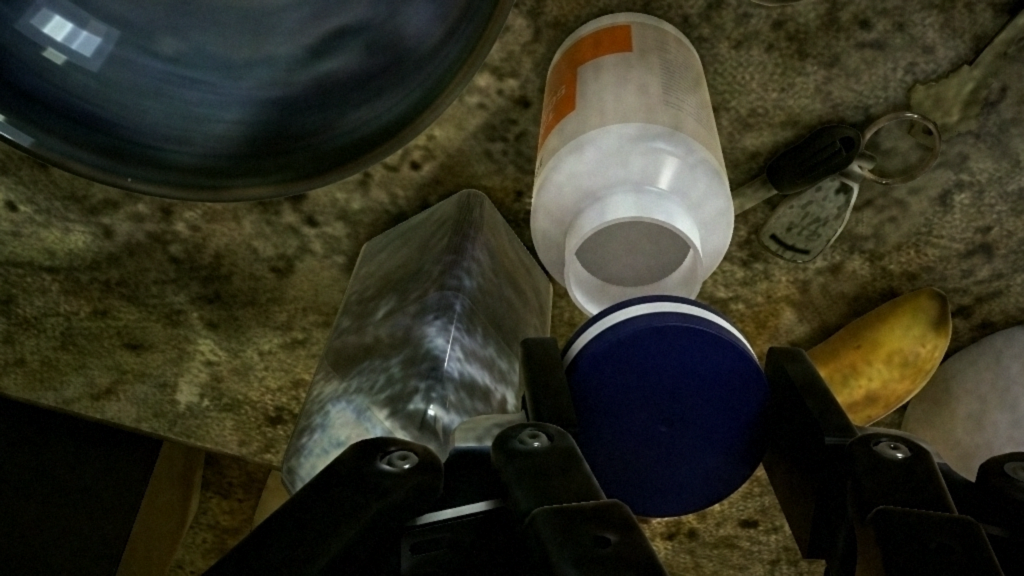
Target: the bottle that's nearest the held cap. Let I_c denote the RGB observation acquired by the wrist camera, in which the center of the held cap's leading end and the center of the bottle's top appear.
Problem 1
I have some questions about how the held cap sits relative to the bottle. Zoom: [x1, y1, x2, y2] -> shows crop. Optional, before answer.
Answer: [370, 120, 800, 550]
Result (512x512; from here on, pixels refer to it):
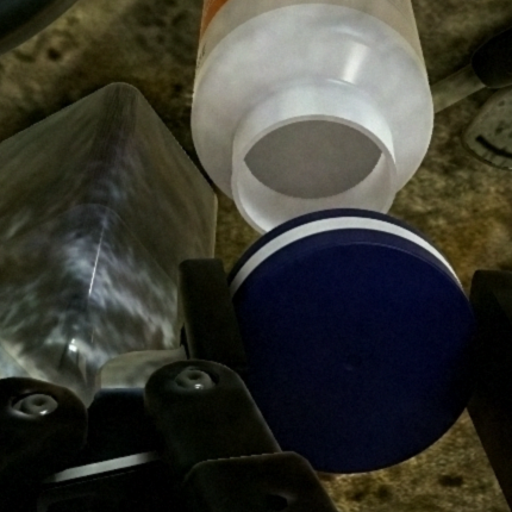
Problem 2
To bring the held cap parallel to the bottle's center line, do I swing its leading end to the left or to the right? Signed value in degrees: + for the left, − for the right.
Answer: -7
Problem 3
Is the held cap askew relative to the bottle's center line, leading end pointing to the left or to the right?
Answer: Left
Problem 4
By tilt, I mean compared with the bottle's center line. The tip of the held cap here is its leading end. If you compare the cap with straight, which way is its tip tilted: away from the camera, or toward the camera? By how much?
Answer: Away from the camera, 17 degrees
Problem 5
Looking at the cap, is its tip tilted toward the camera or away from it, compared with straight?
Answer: away
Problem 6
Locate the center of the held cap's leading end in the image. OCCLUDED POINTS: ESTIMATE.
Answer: [338, 324]
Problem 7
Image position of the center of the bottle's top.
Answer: [313, 184]
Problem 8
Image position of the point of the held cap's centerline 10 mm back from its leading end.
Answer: [348, 352]
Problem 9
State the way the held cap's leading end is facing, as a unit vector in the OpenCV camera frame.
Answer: [0.00, -0.32, 0.95]
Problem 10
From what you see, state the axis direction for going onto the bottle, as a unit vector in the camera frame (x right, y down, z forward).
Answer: [0.08, -0.59, 0.80]
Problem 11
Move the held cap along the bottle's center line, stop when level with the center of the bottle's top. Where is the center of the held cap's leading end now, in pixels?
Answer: [328, 180]
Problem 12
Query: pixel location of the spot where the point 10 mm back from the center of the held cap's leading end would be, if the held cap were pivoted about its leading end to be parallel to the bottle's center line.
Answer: [341, 369]
